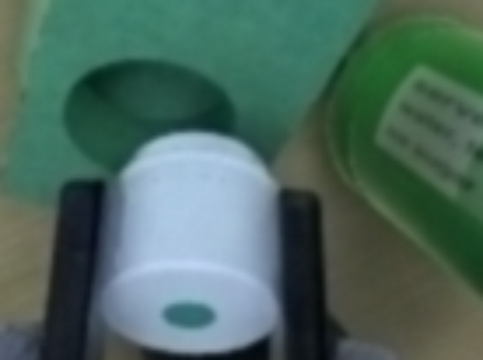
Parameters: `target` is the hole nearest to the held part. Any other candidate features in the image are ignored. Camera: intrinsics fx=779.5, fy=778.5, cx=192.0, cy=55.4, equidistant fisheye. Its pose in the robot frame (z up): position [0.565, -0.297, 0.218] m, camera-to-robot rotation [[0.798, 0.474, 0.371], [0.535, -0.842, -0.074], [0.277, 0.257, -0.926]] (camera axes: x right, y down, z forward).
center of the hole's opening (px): [149, 124]
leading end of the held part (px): [197, 178]
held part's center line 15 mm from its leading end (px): [193, 246]
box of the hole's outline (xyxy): [62, 59, 237, 179]
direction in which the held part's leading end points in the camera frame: [0.05, -0.66, 0.75]
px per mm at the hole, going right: 5.2
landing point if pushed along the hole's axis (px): [200, 133]
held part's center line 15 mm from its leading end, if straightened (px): [193, 246]
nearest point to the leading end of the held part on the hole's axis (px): [144, 169]
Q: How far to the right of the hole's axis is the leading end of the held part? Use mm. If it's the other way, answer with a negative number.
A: 10
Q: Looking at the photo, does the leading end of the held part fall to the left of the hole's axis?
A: no
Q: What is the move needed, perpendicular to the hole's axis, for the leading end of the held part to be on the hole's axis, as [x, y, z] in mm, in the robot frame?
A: [-8.9, -3.6, -2.3]
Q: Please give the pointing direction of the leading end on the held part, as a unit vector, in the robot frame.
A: [0.00, 0.53, -0.85]
